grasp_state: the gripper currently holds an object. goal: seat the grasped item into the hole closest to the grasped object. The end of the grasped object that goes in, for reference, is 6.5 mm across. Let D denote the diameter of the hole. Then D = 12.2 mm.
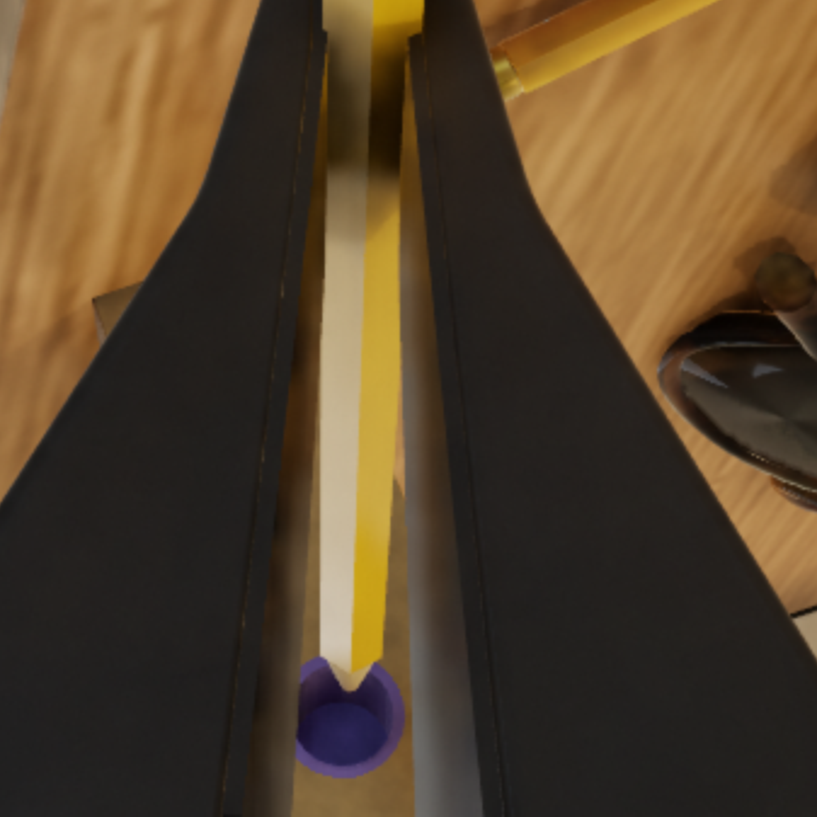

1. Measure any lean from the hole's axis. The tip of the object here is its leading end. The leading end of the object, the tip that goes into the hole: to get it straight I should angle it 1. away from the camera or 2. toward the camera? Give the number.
2
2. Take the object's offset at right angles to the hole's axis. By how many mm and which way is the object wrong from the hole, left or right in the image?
0.8 mm right
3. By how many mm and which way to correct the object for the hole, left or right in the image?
0.8 mm left
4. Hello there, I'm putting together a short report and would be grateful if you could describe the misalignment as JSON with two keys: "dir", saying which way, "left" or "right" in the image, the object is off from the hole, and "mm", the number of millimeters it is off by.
{"dir": "right", "mm": 0.8}
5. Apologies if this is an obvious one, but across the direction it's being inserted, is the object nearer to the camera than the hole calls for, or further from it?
nearer
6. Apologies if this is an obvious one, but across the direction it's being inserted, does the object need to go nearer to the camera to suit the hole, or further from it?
further
